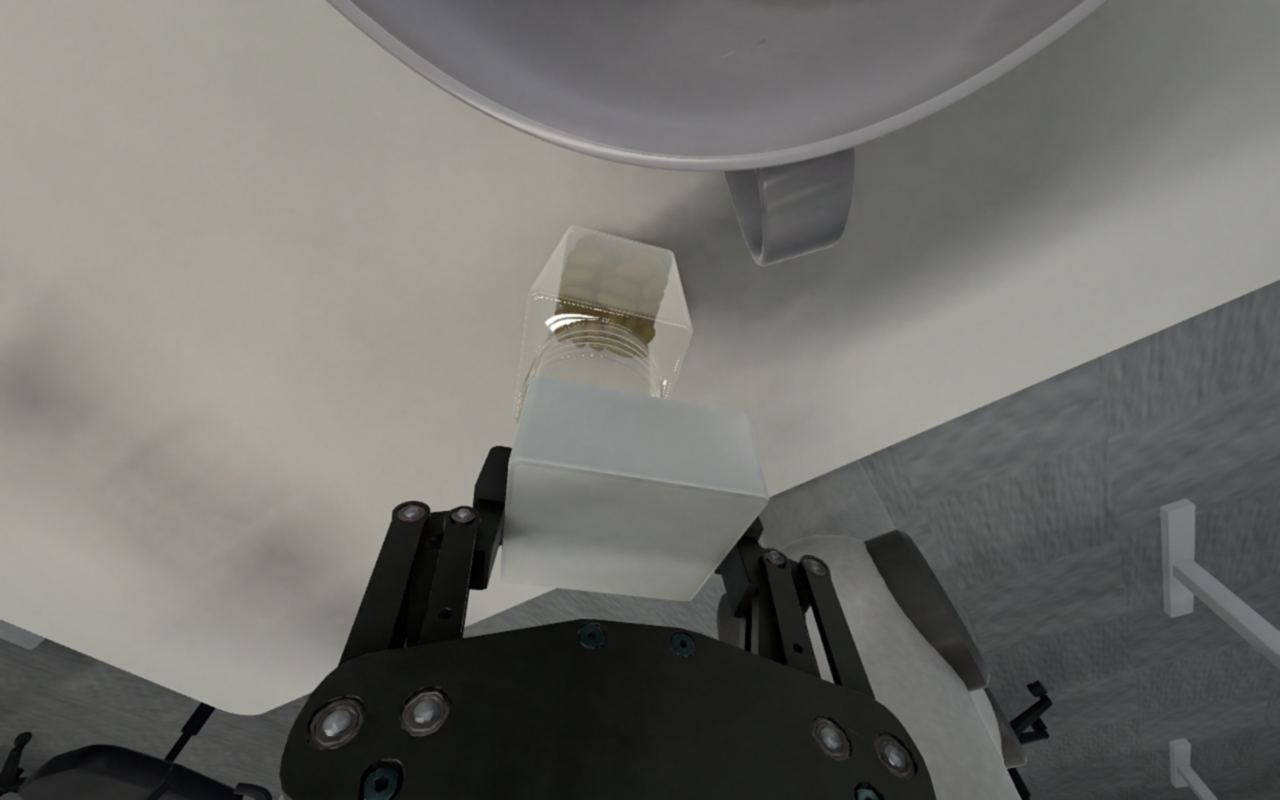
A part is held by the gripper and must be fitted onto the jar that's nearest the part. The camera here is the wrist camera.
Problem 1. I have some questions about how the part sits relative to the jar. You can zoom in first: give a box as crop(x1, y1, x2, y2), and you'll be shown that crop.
crop(440, 170, 800, 530)
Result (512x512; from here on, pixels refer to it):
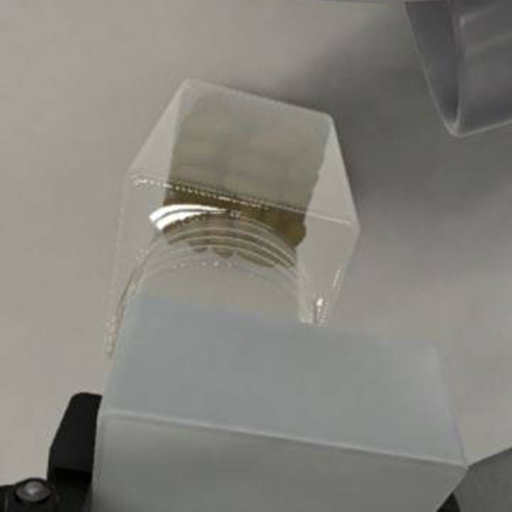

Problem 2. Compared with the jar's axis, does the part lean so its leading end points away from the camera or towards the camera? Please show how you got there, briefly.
If it were straight, the part would be seen about 41° from end-on
It's seen about 52° from end-on
Its tail end leans 52 - 41 = 11° away from the camera, so its leading end points towards the camera
Answer: Towards

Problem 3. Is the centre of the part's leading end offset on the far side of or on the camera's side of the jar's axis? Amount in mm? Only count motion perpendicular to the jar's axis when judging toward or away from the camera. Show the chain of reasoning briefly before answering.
Leading end at [258, 418], jar at [215, 350]
Gap along the axis ≈ 18.8 mm
Pushed straight on, it lands at [261, 364]
Its miss has a component of 8.8 px away from the camera
Scale that way ≈ 3.56 px/mm
Offset = 8.8 / 3.56 = 2.5 mm
Answer: 2.5 mm to the far side

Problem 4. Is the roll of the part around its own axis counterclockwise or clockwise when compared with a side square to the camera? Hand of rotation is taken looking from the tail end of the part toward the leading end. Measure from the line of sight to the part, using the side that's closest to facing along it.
Clockwise

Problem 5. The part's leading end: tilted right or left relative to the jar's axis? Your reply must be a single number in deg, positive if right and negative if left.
-1
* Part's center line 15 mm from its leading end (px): [256, 481]
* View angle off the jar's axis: 36 degrees
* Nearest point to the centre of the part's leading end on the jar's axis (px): [206, 404]
